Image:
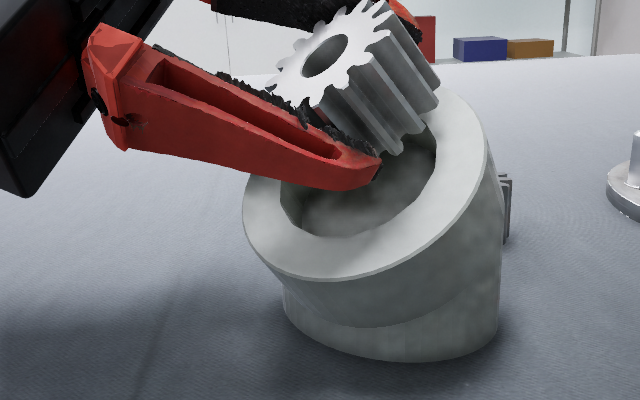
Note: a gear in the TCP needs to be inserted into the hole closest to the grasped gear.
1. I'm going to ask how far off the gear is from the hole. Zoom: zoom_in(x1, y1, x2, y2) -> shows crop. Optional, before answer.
zoom_in(250, 0, 620, 370)
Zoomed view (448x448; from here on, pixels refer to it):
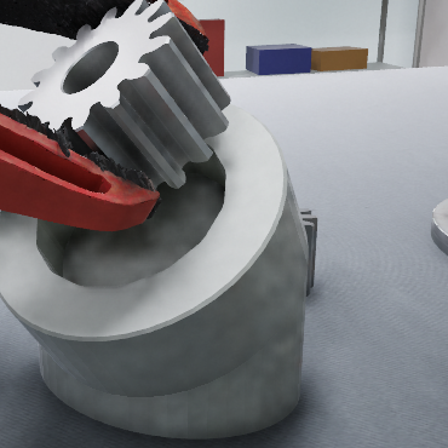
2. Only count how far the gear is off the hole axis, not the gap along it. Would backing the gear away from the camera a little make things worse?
Yes
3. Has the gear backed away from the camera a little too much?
Yes
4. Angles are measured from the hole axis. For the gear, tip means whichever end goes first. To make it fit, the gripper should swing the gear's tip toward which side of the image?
Left
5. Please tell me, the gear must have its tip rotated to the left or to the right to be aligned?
To the left.
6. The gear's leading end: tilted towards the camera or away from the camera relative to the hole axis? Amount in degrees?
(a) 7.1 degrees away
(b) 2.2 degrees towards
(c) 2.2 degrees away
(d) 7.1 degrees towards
d
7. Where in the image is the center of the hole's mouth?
[126, 203]
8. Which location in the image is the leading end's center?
[151, 144]
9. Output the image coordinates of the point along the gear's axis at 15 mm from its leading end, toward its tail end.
[115, 100]
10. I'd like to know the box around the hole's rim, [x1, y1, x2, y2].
[36, 131, 226, 286]
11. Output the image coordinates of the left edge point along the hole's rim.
[37, 249]
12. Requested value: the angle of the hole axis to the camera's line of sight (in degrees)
47.5
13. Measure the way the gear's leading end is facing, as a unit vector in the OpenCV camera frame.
[0.59, 0.58, 0.56]
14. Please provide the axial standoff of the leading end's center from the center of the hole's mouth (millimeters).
5.5
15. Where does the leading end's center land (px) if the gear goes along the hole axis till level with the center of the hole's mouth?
[158, 160]
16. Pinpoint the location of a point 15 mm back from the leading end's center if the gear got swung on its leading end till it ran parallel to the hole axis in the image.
[128, 96]
